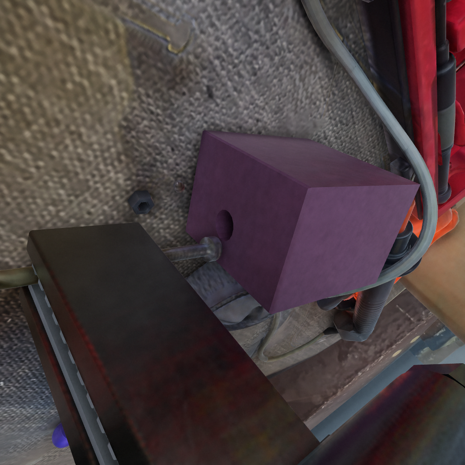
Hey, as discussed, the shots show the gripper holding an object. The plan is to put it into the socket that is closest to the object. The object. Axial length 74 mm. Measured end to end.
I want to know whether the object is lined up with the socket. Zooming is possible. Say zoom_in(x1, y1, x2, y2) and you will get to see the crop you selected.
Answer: zoom_in(140, 190, 260, 310)
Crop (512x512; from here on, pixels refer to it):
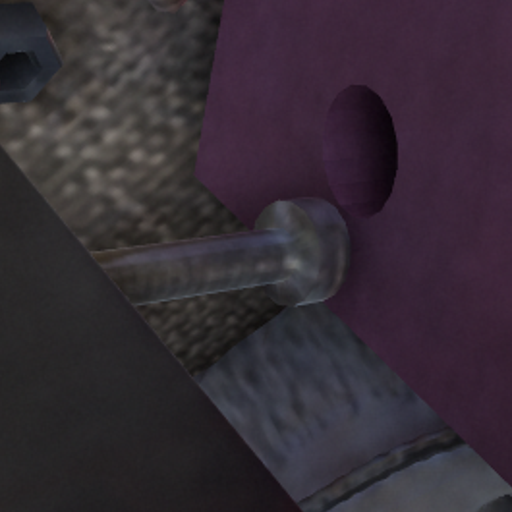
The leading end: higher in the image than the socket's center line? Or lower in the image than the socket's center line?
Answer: lower
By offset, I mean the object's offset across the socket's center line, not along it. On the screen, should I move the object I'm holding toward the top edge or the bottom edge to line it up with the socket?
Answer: top
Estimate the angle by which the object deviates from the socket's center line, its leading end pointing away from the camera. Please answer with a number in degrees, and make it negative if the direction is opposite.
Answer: +8.3
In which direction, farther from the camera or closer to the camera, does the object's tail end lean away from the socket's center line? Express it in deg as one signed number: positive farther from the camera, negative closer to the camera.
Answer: -8.3
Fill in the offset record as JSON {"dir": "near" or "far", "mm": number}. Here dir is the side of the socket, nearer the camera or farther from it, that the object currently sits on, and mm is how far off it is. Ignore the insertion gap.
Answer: {"dir": "far", "mm": 4.5}
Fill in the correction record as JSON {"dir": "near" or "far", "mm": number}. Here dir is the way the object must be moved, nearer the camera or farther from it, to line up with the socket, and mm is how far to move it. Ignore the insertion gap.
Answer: {"dir": "near", "mm": 4.5}
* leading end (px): (325, 247)
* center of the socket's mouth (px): (359, 152)
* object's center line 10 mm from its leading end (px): (208, 265)
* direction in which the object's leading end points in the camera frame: [0.71, -0.08, 0.70]
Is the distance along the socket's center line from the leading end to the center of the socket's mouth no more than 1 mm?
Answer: yes
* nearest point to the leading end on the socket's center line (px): (352, 152)
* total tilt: 8.3°
